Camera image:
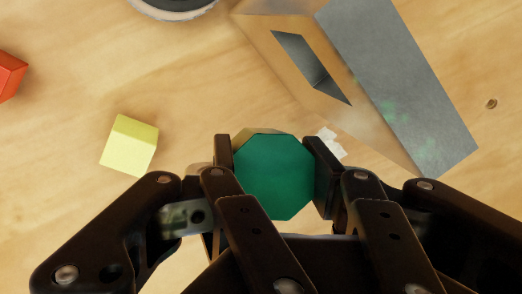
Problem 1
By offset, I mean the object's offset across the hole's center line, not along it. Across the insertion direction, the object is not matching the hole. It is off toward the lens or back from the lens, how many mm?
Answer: Toward the lens, 4 mm.
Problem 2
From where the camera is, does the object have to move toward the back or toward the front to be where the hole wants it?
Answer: back
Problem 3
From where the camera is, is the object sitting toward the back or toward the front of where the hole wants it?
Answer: front
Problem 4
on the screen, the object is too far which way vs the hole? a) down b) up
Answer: a
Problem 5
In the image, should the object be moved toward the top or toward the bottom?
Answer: Top
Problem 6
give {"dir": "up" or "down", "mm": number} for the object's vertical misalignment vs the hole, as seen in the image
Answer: {"dir": "down", "mm": 24}
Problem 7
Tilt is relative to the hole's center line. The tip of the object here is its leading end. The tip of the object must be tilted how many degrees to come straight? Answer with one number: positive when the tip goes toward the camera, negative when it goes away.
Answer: +3.5°
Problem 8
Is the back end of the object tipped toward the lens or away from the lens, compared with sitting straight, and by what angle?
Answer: Toward the lens, 3.5°
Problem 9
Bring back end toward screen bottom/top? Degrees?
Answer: Toward screen top, 4.2°
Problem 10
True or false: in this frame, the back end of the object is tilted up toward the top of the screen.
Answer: False
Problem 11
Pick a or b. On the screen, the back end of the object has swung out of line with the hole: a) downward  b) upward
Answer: a
